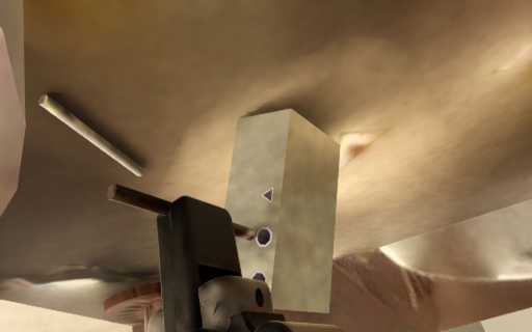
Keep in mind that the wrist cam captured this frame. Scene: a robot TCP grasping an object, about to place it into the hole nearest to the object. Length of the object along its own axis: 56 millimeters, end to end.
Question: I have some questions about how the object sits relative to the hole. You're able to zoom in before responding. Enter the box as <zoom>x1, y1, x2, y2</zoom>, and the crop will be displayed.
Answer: <zoom>200, 170, 310, 280</zoom>
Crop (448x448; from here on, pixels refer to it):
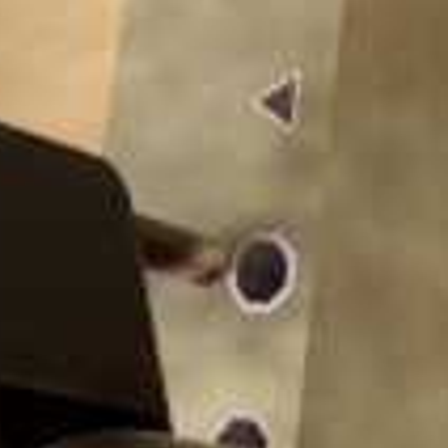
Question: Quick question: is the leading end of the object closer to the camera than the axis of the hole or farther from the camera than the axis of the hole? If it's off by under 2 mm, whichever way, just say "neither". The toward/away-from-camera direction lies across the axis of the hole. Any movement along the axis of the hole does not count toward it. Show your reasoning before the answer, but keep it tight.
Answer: Leading end at [207, 262], hole at [261, 271]
Gap along the axis ≈ 1.5 mm
Pushed straight in, it lands at [217, 265]
Its miss has a component of 43.8 px farther from the camera
Scale that way ≈ 8.98 px/mm
Offset = 43.8 / 8.98 = 4.9 mm
Final answer: farther
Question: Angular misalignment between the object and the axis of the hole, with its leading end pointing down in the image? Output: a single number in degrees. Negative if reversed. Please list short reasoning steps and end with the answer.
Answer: Leading end at [207, 262]
10 mm back along its center line: [129, 238]
If it were straight, that would be at [132, 240]
The difference has a component of 1.6 px up in the image
At about 12.27 px/mm, that's 1.6 / 12.27 = 0.1 mm
Its back end leans asin(0.1 / 10) = 1° that way, so its leading end points down in the image
Final answer: 1
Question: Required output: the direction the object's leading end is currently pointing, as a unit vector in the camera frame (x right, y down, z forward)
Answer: [0.61, 0.32, 0.72]
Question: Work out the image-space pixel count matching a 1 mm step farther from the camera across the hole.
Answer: 9.2
